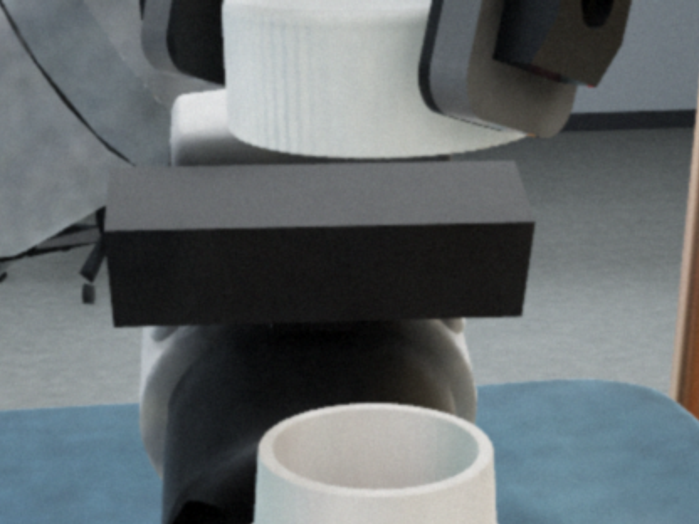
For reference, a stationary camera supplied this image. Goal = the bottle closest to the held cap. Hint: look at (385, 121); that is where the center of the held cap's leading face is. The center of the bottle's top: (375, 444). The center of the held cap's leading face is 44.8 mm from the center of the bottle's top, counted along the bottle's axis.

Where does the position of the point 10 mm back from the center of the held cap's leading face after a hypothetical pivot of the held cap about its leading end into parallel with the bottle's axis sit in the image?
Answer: (386, 42)
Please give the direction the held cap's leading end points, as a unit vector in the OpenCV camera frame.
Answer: [0.03, 0.92, 0.40]
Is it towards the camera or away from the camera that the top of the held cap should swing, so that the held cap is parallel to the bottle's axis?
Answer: away
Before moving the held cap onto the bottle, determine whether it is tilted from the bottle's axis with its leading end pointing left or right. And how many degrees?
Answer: 1 degree right
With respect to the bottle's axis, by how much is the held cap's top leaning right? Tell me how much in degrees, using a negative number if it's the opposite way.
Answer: -1
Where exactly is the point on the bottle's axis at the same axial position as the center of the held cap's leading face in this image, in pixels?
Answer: (377, 123)
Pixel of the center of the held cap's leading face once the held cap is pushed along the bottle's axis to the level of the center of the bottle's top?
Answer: (382, 440)
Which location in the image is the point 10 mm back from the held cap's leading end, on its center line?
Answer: (384, 43)
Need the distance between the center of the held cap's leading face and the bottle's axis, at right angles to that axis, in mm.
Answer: 1.7
